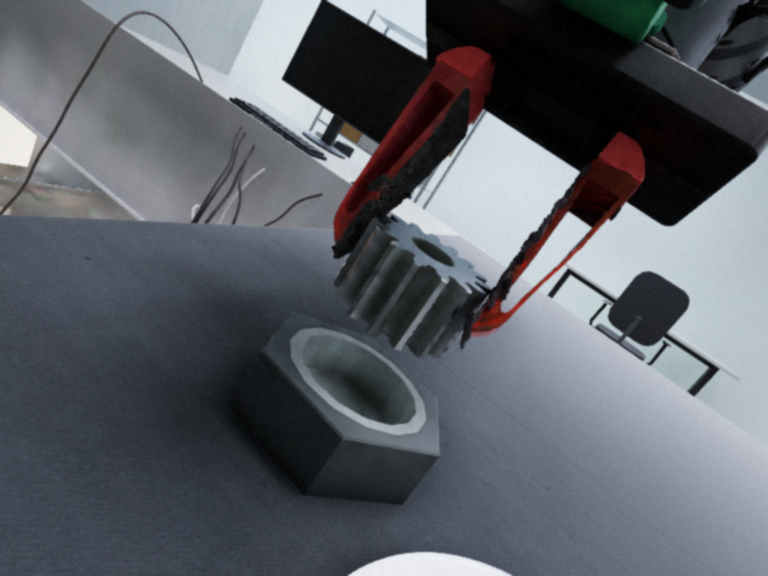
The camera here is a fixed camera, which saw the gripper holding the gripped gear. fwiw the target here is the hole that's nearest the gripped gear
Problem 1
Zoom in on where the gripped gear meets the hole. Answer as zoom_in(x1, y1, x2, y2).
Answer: zoom_in(220, 230, 530, 540)
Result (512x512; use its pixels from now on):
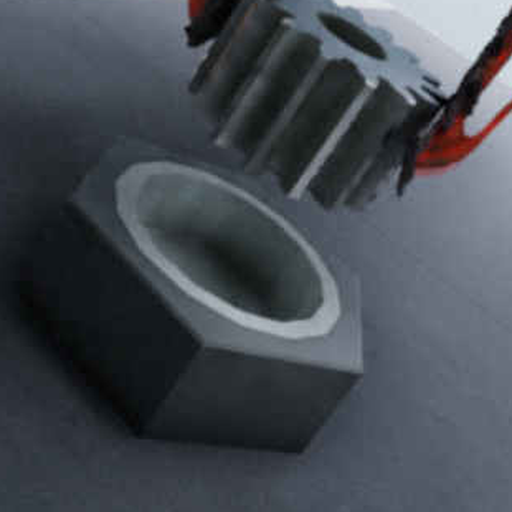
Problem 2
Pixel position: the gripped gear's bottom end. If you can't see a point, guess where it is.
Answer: [281, 139]
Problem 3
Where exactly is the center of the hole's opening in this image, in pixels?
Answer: [231, 241]
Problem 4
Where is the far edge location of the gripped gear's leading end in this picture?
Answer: [302, 109]
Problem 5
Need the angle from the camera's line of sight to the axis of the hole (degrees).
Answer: 64°
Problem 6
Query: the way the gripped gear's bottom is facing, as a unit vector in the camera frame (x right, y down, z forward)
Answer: [-0.51, 0.79, 0.34]
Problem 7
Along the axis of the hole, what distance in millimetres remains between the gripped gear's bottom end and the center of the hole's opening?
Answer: 22.5 mm
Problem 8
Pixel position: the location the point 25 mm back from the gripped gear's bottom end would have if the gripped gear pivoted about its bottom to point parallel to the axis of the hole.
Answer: [351, 34]
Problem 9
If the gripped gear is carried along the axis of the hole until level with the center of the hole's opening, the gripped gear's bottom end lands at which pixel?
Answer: [223, 227]
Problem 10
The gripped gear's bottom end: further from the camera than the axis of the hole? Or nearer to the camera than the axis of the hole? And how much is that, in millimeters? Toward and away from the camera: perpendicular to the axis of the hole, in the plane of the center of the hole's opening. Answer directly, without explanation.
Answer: Further, 3.3 mm
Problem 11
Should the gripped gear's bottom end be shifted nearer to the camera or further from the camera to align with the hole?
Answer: Nearer
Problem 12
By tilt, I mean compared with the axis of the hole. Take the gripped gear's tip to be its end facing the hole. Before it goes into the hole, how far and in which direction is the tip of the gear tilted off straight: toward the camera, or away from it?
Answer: 4° away from the camera
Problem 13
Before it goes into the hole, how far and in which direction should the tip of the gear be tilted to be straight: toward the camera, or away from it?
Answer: 4° toward the camera
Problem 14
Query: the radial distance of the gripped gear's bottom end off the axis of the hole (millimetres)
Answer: 4.4 mm
